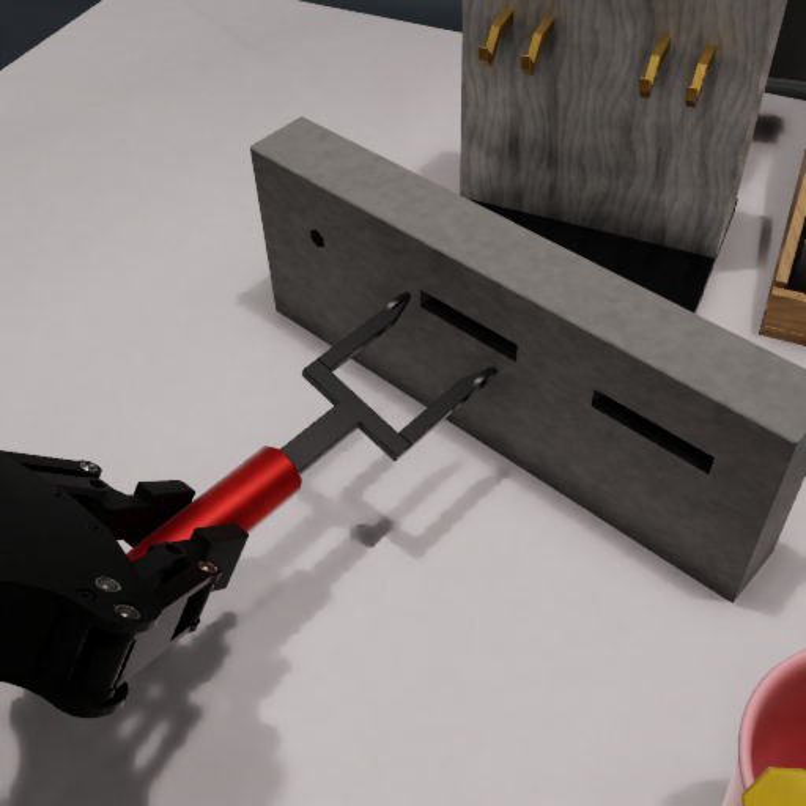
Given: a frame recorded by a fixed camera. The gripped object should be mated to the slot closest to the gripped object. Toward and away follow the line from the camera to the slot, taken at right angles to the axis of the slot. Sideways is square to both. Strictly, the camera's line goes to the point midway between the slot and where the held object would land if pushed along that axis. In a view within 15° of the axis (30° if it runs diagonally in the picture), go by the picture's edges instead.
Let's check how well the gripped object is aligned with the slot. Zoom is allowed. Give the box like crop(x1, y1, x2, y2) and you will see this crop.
crop(190, 110, 640, 560)
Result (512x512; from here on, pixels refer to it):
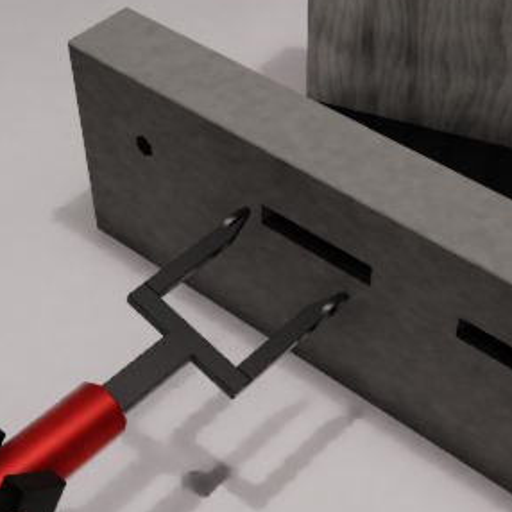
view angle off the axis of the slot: 55 degrees
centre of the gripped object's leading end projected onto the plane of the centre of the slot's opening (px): x=310, y=241
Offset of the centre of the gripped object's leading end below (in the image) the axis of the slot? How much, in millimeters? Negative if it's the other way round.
-2
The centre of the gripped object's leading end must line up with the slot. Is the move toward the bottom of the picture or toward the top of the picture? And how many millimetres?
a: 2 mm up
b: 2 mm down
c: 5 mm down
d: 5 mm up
b
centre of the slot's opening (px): x=314, y=244
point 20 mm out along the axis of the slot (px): x=272, y=278
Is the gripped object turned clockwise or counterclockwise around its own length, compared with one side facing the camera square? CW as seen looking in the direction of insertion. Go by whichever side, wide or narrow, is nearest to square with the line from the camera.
counterclockwise
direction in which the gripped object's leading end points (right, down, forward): [0.67, -0.55, 0.50]
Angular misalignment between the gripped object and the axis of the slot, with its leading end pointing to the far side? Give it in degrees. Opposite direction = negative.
+1
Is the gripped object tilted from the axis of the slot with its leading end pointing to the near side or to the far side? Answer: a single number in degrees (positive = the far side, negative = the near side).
+1
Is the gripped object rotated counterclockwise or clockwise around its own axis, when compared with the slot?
clockwise
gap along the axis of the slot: 7 mm
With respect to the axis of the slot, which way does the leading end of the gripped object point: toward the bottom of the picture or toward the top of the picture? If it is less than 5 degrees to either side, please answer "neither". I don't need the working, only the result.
neither
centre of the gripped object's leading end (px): x=296, y=252
